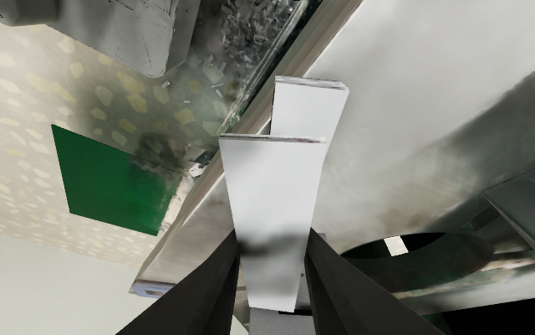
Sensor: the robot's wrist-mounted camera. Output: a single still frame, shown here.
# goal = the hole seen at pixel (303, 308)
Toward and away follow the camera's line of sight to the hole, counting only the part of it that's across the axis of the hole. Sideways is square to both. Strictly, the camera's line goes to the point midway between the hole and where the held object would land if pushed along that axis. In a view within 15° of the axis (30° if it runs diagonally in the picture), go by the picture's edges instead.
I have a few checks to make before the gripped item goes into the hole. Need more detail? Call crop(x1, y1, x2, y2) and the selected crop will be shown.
crop(180, 145, 370, 335)
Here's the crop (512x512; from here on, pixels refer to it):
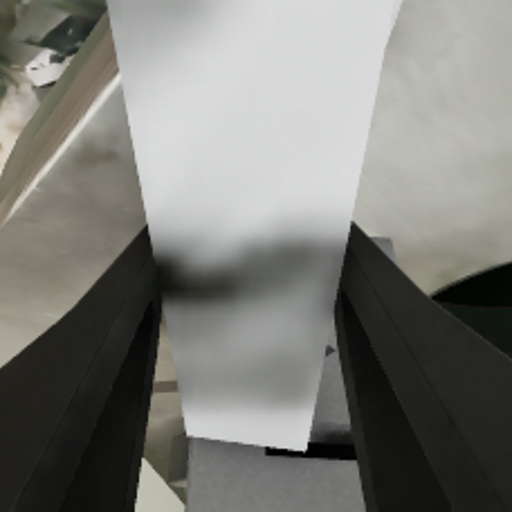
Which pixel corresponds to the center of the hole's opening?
(331, 440)
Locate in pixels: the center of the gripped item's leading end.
(246, 435)
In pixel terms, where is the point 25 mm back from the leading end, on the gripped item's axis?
(246, 401)
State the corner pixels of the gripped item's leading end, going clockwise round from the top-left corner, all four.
(189, 420), (306, 435), (306, 451), (186, 435)
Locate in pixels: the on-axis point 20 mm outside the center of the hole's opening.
(346, 423)
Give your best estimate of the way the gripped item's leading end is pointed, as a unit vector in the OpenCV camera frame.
[0.01, 0.81, 0.59]
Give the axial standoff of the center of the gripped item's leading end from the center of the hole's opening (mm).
2.0
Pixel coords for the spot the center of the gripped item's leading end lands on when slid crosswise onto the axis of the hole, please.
(332, 438)
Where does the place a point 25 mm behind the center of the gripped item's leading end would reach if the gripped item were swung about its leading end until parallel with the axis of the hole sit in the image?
(255, 412)
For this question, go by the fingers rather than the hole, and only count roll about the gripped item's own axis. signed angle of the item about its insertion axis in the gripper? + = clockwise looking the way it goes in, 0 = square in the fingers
+6°
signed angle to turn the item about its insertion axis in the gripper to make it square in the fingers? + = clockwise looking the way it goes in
-6°
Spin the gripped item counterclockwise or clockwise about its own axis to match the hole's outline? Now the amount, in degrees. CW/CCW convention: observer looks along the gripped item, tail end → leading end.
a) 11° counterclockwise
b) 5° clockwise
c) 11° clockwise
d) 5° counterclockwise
d
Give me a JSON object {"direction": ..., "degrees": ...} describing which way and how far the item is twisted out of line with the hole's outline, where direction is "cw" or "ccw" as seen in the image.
{"direction": "cw", "degrees": 5}
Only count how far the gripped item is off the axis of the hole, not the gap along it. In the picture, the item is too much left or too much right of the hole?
Too much left
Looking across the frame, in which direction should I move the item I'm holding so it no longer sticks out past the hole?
To the right.
